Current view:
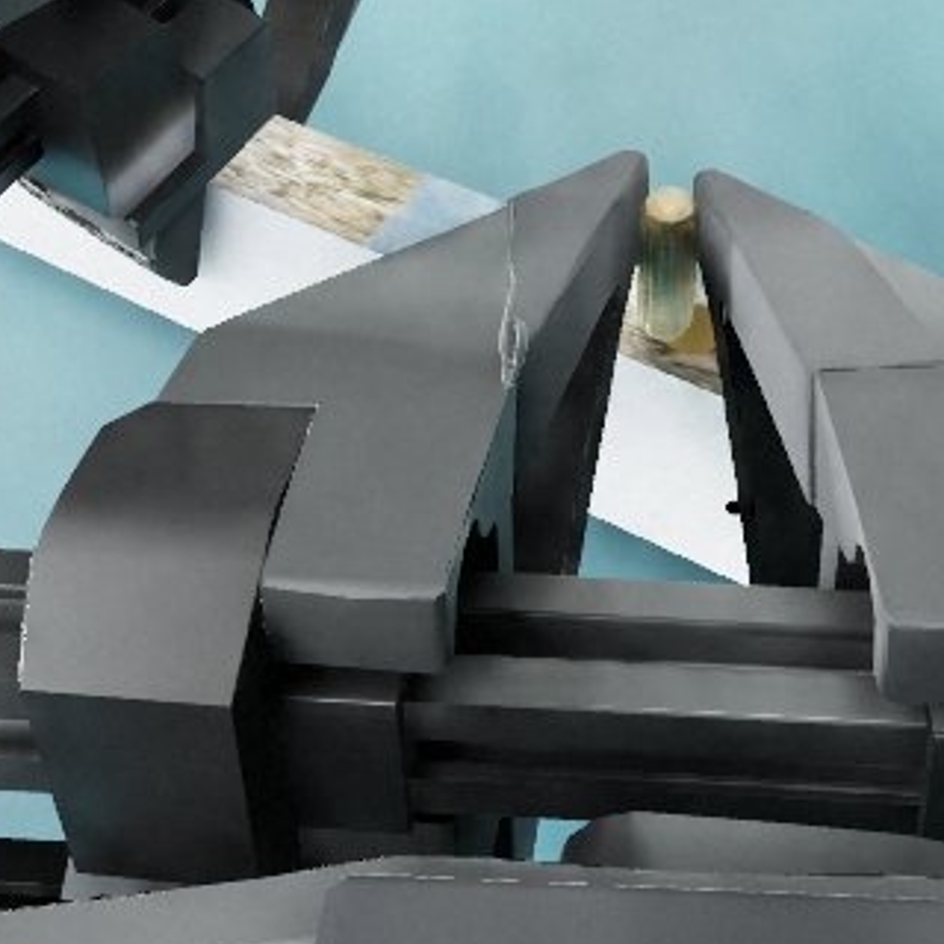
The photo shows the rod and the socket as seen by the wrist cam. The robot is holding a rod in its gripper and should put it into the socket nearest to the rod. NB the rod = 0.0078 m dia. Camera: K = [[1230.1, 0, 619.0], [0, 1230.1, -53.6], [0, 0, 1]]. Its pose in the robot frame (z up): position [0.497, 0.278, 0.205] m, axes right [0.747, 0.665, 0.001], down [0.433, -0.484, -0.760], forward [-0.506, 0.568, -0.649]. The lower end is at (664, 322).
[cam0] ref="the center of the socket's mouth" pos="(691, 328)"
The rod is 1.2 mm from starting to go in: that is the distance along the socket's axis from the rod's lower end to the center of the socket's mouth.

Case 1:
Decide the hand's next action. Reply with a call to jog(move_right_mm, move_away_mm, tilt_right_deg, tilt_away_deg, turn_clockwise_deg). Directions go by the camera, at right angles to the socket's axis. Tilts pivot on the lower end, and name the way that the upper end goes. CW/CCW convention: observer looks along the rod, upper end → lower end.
jog(3.8, 0.1, 0, -3, 0)
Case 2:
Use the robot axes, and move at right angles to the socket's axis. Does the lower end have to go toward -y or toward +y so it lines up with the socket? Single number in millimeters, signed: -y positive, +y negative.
-2
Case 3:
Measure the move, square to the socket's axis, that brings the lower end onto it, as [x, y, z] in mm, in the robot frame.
[3.0, 2.4, 0.0]
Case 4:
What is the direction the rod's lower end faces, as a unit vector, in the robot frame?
[0.03, -0.04, -1.00]
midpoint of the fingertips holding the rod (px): (670, 191)
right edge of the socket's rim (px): (721, 331)
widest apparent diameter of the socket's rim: 59 px
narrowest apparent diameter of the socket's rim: 51 px
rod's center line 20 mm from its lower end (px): (669, 227)
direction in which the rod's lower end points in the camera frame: [-0.01, 0.79, 0.61]
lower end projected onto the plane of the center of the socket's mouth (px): (664, 327)
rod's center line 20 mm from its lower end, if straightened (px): (668, 234)
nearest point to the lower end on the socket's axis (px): (692, 323)
